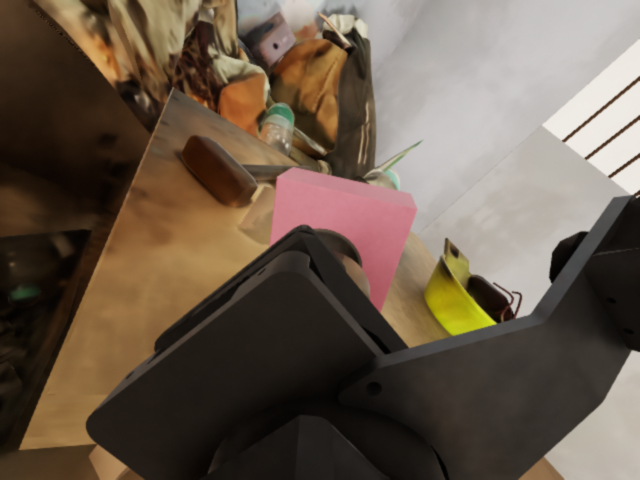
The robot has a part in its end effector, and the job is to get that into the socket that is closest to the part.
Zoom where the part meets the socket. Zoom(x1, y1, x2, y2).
zoom(240, 160, 430, 350)
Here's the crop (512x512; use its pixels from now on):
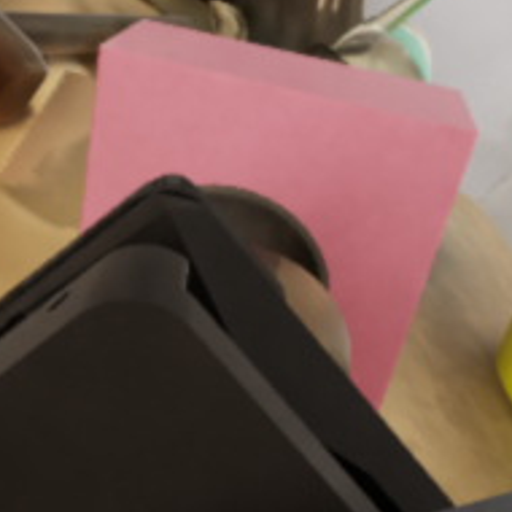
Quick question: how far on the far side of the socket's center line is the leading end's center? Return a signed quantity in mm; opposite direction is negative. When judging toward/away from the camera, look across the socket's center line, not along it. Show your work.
Leading end at [228, 348], socket at [219, 285]
Gap along the axis ≈ 40.8 mm
Pushed straight in, it lands at [253, 266]
Its miss has a component of 28.8 px towards the camera
Scale that way ≈ 3.04 px/mm
Offset = 28.8 / 3.04 = 9.5 mm
Answer: -9.5
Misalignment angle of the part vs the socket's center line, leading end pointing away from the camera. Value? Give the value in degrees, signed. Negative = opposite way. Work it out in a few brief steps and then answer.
If it were straight, the part would be seen about 36° from end-on
It's seen about 35° from end-on
Its tail end leans 36 - 35 = 1° towards the camera, so its leading end points away from the camera
Answer: 1
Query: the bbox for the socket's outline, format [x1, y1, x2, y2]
[122, 192, 320, 369]
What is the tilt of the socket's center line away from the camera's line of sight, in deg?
31°
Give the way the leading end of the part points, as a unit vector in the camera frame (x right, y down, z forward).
[0.17, -0.40, 0.90]
